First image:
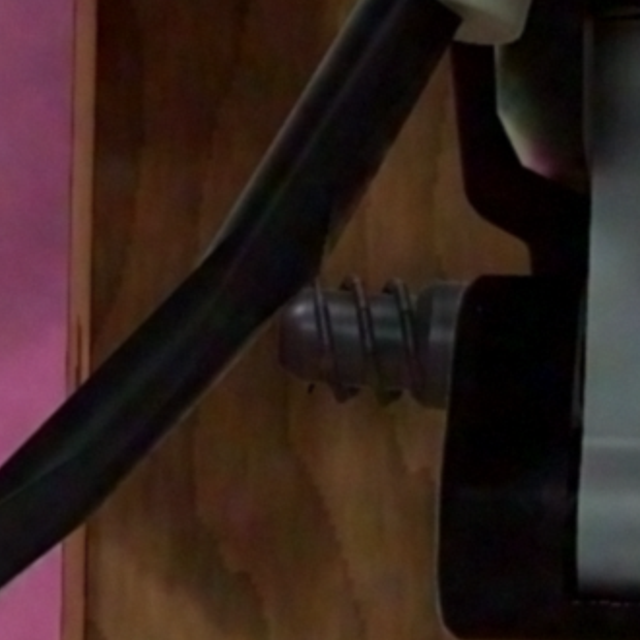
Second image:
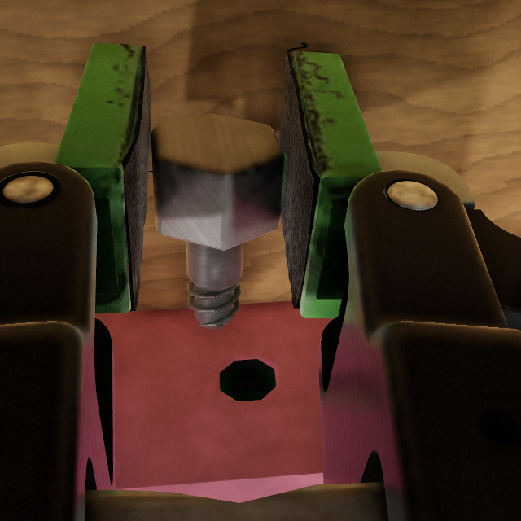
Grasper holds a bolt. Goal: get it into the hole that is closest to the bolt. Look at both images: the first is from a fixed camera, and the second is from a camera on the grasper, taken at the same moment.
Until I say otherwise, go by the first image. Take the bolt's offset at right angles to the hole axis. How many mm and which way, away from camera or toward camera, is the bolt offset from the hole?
3 mm away from the camera.
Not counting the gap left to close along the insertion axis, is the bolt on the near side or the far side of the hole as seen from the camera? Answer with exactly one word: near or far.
far
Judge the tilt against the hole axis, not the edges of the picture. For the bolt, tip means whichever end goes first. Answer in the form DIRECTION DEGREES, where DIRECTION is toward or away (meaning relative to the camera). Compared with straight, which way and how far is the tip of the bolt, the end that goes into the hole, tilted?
away 2
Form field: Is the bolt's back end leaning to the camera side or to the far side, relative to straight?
The back end leans 2° to the camera side.
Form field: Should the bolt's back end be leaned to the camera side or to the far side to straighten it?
The back end should be leaned 2° to the far side.
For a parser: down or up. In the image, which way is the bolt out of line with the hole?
up
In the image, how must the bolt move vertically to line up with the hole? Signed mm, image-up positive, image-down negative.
-5 mm
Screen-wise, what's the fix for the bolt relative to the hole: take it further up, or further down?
Take it further down on the screen.
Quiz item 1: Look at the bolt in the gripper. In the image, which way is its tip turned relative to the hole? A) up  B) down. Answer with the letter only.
A
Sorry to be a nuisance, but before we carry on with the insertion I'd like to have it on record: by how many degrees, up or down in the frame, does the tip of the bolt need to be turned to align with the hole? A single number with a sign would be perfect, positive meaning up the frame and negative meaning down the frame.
-4°
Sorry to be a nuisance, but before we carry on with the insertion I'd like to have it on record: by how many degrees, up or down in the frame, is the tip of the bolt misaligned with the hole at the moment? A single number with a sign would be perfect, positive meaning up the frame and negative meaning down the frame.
+4°
